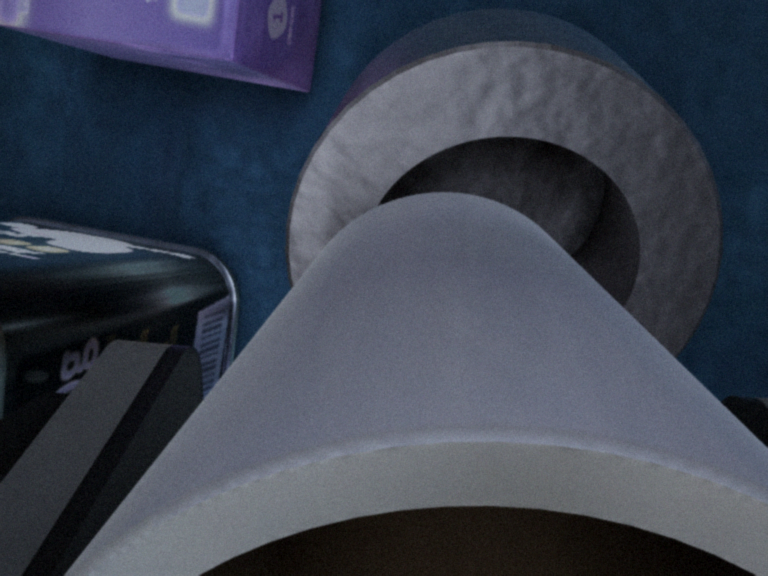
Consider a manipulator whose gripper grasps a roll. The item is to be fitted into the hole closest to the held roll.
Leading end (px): (437, 329)
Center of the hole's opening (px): (497, 265)
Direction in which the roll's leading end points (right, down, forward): [0.06, -0.22, 0.97]
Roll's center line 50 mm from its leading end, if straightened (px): (424, 560)
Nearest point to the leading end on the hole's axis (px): (502, 315)
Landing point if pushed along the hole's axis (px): (440, 279)

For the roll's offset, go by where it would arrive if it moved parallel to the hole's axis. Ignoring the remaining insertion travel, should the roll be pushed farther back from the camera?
No.

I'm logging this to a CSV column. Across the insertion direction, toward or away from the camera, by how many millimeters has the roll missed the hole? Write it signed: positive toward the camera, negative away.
-2.5

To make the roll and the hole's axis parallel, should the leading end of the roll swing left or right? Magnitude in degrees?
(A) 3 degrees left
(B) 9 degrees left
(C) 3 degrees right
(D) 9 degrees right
C

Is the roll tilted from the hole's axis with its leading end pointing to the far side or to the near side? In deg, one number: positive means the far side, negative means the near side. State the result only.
14

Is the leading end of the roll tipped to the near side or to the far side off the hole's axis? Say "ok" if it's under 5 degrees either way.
Far side
